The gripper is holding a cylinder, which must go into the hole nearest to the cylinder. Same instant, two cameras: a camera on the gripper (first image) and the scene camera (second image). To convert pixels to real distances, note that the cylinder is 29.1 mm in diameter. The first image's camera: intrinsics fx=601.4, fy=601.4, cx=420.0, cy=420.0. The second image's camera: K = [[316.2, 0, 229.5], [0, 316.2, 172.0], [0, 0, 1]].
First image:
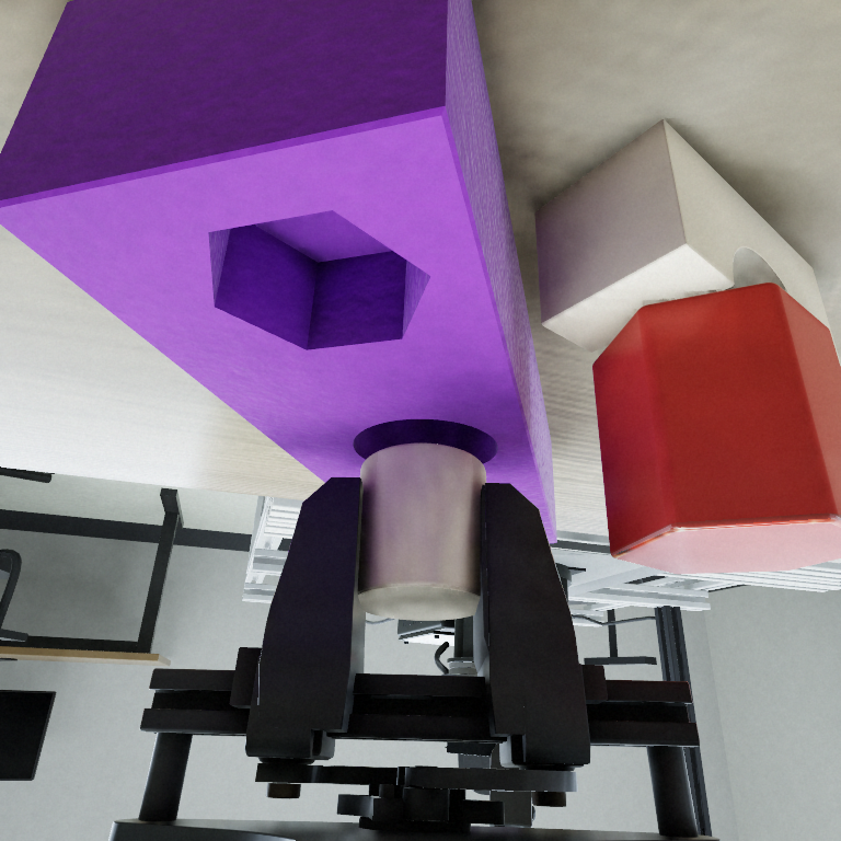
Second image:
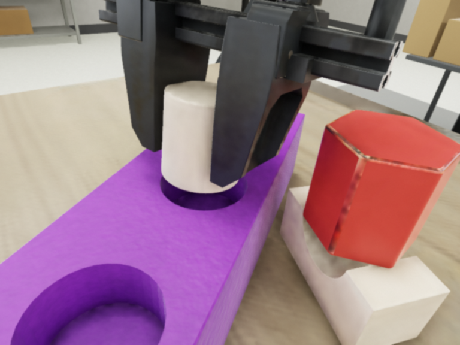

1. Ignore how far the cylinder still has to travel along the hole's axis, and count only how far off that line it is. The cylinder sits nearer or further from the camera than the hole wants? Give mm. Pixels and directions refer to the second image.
Nearer, 1.2 mm.
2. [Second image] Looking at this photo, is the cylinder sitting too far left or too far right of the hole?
It's sitting too far left.
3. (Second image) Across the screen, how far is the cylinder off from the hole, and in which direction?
1.4 mm to the left
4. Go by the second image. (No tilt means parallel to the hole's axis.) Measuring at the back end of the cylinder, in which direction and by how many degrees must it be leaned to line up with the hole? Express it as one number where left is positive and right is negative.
+4.7°
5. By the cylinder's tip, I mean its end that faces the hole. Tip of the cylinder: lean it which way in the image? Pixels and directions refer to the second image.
Right
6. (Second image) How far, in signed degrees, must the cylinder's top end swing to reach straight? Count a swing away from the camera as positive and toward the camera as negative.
-4.8°
